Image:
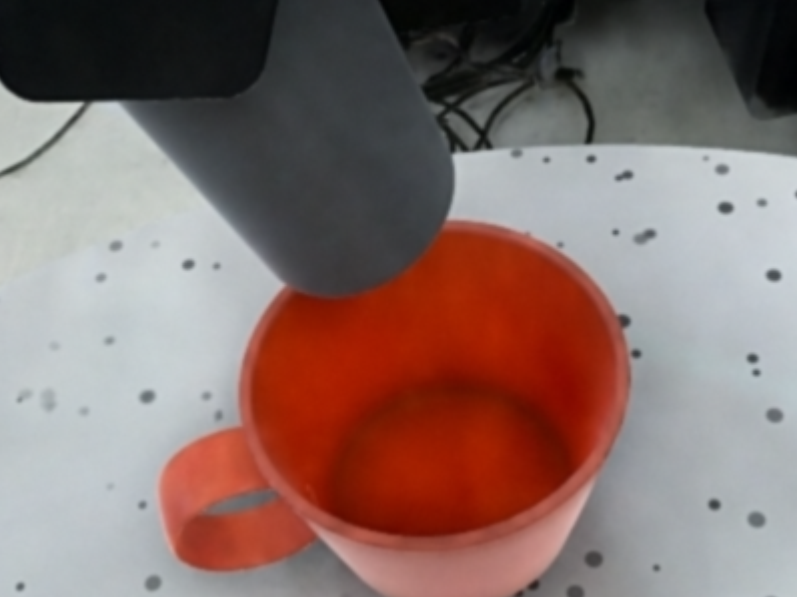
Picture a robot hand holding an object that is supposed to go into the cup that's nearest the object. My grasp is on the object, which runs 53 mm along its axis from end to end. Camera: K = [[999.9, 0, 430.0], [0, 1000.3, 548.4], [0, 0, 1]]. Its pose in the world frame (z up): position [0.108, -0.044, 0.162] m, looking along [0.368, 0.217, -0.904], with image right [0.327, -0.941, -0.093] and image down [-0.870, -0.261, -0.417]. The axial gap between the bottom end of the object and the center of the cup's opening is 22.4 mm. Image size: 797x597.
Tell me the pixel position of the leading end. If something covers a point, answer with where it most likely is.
(358, 208)
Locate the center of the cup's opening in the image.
(430, 369)
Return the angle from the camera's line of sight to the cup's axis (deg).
35
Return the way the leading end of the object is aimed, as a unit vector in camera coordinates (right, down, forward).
[0.32, 0.26, 0.91]
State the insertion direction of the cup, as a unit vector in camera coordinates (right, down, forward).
[0.09, 0.42, 0.90]
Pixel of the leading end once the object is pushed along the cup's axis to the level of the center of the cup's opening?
(381, 316)
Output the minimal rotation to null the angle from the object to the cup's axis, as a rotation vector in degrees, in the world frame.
[10, 12, 0]
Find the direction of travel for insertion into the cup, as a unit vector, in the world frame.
[0.00, 0.00, -1.00]
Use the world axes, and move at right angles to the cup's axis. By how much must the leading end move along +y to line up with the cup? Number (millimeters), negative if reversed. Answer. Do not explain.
-10.4
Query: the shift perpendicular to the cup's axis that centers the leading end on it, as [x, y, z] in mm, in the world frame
[-7.2, -10.4, 0.0]
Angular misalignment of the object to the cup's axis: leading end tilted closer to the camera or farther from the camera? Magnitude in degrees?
6 degrees farther
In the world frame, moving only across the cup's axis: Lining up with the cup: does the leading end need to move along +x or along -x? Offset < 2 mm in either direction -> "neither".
-x
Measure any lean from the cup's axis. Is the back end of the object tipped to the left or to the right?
left
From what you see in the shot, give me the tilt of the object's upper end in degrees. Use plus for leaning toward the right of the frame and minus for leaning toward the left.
-15°
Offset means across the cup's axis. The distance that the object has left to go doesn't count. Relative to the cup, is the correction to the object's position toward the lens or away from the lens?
Toward the lens
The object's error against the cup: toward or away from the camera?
Away
